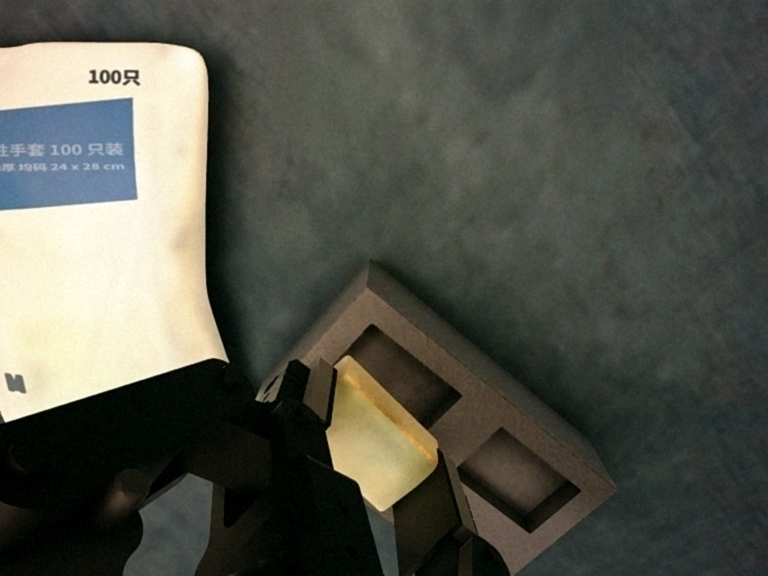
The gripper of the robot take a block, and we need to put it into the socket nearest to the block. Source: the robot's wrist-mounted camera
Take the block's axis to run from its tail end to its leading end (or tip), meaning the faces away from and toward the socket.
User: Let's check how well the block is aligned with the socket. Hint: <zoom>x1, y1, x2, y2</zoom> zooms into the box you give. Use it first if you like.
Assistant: <zoom>150, 216, 510, 576</zoom>
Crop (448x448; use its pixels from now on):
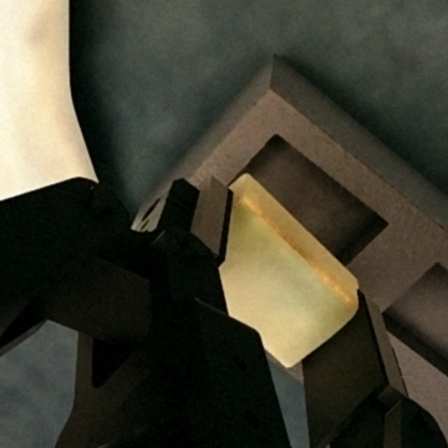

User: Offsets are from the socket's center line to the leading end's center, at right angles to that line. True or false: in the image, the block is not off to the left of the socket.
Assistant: False
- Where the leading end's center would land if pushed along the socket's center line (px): [272, 210]
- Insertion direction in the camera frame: [0.02, -0.32, 0.95]
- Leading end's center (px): [268, 252]
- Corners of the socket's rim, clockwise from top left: [275, 132], [389, 223], [326, 285], [213, 199]

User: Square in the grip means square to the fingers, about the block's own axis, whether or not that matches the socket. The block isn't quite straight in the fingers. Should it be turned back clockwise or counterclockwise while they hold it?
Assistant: It should be turned back counterclockwise, 6 degrees.

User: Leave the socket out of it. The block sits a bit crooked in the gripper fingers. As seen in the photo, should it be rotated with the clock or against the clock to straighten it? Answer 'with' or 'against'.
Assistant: against

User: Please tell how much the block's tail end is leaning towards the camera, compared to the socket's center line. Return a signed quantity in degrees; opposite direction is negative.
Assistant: 1

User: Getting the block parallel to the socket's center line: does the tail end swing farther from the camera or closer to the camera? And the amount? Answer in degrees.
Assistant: Farther, 1°
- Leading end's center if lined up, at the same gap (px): [302, 254]
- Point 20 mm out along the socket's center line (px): [302, 249]
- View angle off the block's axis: 31°
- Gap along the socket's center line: 22 mm

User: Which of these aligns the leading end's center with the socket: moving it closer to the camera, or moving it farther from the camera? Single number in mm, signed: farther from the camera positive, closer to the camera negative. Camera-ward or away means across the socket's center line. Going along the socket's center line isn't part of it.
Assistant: 0
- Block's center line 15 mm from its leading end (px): [265, 286]
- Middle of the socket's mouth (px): [302, 211]

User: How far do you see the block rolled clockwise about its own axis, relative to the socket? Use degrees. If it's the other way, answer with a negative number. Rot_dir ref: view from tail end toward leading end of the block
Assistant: 6
